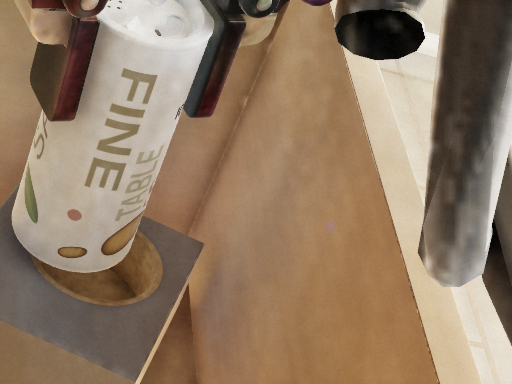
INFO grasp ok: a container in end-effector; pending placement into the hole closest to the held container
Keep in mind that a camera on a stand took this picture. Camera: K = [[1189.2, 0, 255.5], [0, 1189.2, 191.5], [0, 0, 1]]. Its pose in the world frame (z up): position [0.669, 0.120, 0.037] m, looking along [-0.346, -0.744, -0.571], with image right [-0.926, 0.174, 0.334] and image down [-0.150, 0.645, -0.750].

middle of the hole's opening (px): [96, 256]
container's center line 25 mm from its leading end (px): [89, 175]
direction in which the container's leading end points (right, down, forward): [-0.33, 0.73, 0.59]
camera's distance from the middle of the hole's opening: 39.7 cm
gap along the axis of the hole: 2.3 mm
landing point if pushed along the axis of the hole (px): [69, 236]
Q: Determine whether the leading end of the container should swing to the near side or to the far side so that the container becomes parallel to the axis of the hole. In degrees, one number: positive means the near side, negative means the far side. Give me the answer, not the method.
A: +1
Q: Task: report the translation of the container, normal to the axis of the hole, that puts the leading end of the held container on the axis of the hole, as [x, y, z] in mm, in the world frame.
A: [-8.9, 7.7, 0.0]
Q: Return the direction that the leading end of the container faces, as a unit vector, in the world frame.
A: [-0.01, -0.02, -1.00]
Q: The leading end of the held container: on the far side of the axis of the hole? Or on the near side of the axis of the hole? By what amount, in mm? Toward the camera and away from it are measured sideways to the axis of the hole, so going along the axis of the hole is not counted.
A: far side, 4.9 mm
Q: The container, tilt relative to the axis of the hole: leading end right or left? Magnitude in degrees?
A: 0°
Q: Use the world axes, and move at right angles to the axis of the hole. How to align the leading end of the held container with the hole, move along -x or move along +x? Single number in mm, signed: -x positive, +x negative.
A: +8.9
